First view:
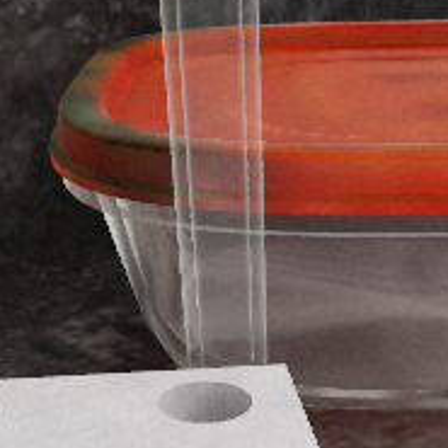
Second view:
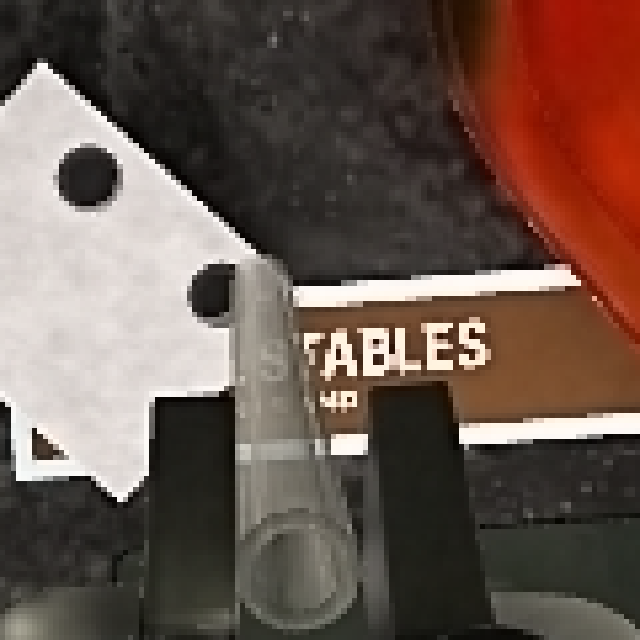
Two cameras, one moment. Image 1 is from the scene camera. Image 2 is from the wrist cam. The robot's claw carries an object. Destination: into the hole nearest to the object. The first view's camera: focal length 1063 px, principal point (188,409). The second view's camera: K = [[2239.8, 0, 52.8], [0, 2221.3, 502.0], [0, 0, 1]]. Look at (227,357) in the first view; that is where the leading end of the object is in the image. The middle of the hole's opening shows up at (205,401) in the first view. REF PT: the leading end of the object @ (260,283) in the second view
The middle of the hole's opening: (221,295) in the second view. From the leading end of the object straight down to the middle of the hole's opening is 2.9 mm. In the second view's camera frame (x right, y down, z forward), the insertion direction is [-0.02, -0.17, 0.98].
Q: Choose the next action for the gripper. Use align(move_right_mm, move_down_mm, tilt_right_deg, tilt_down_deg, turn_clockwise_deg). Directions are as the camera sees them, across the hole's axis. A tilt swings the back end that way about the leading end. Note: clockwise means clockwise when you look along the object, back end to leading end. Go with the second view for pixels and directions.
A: align(-6.4, 2.1, 5, -2, 0)
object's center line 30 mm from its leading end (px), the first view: (214,113)
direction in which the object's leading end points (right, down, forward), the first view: [0.06, 0.85, 0.53]
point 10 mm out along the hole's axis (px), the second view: (226,300)
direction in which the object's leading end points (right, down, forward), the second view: [0.08, -0.20, 0.98]
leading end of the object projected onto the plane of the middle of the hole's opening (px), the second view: (258,282)
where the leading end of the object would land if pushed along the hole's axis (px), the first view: (227,379)
